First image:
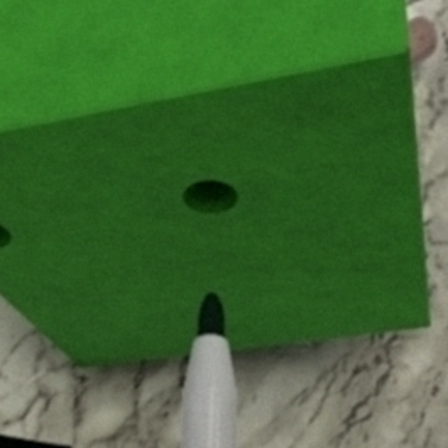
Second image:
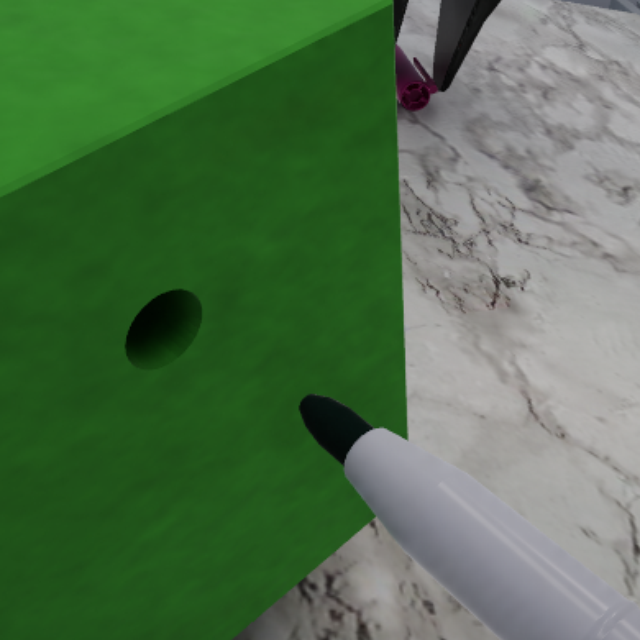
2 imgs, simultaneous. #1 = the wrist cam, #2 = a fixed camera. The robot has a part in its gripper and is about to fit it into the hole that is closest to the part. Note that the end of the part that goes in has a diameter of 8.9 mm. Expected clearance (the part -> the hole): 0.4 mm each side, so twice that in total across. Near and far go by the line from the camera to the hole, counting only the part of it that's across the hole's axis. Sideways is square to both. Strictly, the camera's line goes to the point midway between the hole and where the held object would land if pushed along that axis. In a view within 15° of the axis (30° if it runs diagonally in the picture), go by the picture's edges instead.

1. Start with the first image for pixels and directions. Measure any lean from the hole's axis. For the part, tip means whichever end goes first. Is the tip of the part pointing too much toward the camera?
Yes

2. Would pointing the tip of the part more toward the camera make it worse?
Yes

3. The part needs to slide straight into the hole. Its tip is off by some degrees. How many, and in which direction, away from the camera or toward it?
2 degrees, toward the camera.

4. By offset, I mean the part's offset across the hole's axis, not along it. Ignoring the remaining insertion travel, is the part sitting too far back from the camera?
No.

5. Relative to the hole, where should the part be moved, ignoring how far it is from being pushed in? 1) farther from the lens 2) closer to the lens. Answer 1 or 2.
1

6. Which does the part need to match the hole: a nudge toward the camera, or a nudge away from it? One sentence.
It needs a nudge away from the camera.
